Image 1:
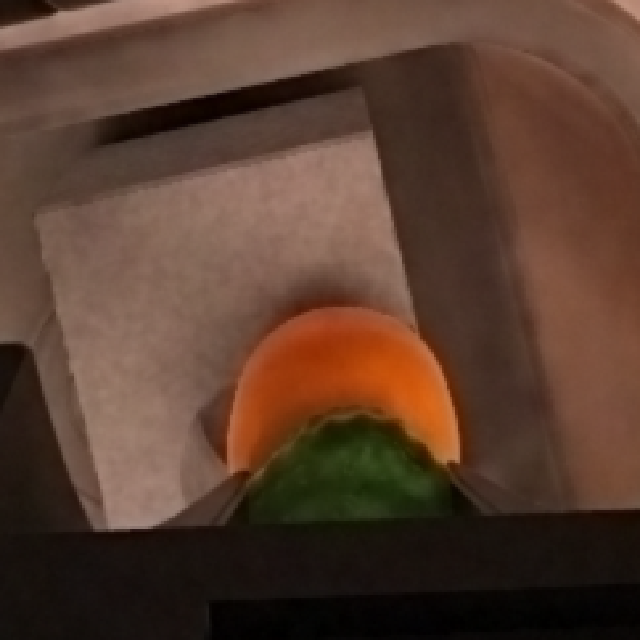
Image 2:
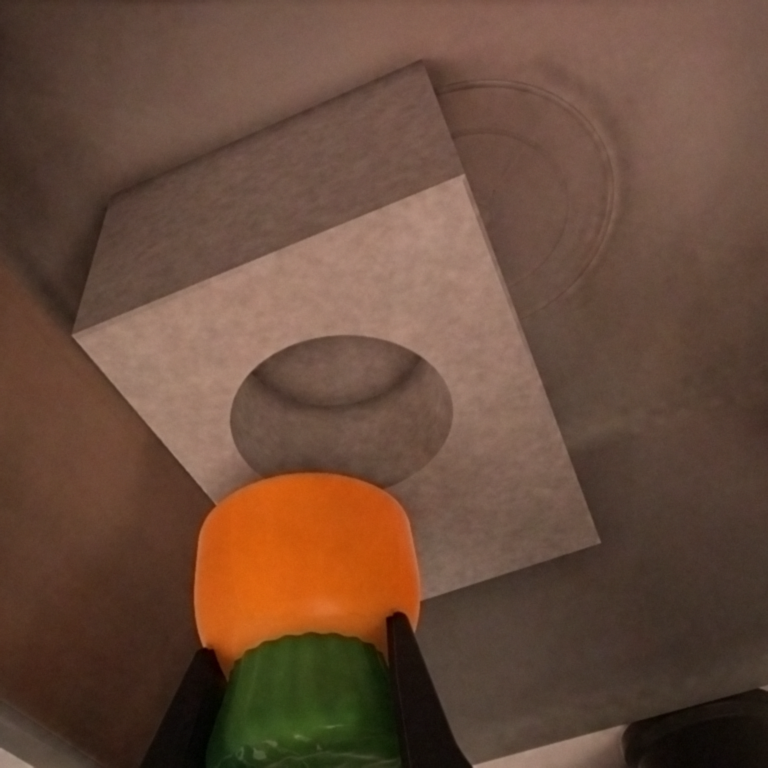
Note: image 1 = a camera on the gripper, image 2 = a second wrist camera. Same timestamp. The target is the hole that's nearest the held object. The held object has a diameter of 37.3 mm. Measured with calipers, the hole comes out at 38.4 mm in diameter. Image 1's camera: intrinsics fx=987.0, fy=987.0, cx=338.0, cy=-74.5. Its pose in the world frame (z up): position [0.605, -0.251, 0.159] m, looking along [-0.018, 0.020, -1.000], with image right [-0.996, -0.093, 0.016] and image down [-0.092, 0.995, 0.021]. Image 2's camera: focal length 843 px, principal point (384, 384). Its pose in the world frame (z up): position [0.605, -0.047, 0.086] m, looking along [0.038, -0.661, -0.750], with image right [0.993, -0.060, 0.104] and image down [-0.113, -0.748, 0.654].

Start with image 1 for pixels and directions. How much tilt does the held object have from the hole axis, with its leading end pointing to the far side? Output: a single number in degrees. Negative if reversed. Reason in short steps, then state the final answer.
Leading end at (342, 411)
30 mm back along its center line: (345, 505)
If it were straight, that would be at (346, 520)
The difference has a component of 14.6 px to the near side
At about 6.94 px/mm, that's 14.6 / 6.94 = 2.1 mm
Its tail end leans asin(2.1 / 30) = 4° that way, so its leading end points to the far side
Answer: 4
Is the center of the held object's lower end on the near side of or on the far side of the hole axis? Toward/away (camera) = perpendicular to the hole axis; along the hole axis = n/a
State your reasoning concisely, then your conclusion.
Image 1: leading end at (342, 411), hole at (284, 470)
Image 2: leading end at (305, 537), hole at (342, 422)
Let g be the gap along the axis, d the offset away from image 1's camera, and s the offset to the right in image 1
s ≈ 10.1 mm
In image 1 it looks -9.4 mm out along the axis: 0.5 g + 0.86 d - 0.04 s = -9.4
In image 2 it looks 19.4 mm out along the axis: 0.69 g - 0.72 d + 0.07 s = 19.4
Solving: g = 10.1 mm, d = -16.3 mm
Answer: Near side
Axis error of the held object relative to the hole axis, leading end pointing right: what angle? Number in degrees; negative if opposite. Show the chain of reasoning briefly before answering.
Leading end at (342, 411)
30 mm back along its center line: (345, 505)
If it were straight, that would be at (346, 520)
The difference has a component of 1.7 px left
At about 7.03 px/mm, that's 1.7 / 7.03 = 0.2 mm
Its tail end leans asin(0.2 / 30) = 0° that way
Answer: 0
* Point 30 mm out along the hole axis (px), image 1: (276, 583)
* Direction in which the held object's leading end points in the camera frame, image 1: [-0.01, 0.05, 1.00]
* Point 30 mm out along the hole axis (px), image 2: (356, 564)
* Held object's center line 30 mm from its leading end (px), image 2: (316, 702)
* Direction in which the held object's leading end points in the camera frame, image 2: [-0.12, -0.70, 0.70]
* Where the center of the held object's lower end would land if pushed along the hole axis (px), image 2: (303, 493)
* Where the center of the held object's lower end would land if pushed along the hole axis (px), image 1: (341, 383)
